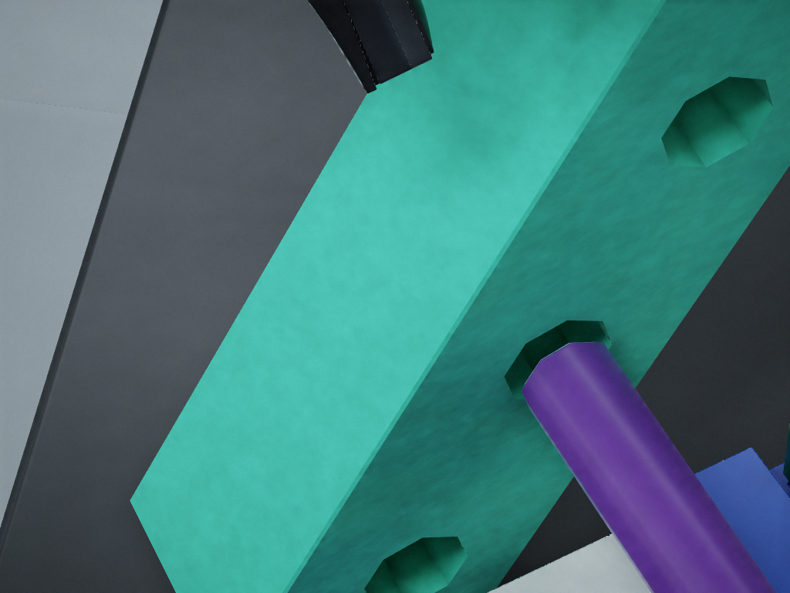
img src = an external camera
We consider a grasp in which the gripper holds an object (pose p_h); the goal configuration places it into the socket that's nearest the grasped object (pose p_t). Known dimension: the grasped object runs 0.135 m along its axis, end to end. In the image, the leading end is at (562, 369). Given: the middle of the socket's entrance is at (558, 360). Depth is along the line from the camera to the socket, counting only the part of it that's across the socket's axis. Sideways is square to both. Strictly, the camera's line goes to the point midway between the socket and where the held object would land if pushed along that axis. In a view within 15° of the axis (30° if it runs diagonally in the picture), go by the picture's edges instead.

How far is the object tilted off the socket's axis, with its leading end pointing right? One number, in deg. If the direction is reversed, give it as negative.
-2

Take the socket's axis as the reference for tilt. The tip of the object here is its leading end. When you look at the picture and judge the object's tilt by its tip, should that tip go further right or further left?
The tip should go further right.

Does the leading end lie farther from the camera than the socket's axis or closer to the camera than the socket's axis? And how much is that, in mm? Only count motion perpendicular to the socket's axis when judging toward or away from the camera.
Closer, 0.2 mm

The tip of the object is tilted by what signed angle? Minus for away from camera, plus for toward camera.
+2°

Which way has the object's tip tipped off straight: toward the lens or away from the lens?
Toward the lens, by 2°.

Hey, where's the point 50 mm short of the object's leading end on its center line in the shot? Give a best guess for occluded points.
(696, 568)

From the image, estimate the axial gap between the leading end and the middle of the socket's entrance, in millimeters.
2.4 mm

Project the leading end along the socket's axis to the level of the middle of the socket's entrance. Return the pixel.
(556, 360)

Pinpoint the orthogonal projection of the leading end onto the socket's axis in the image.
(564, 369)
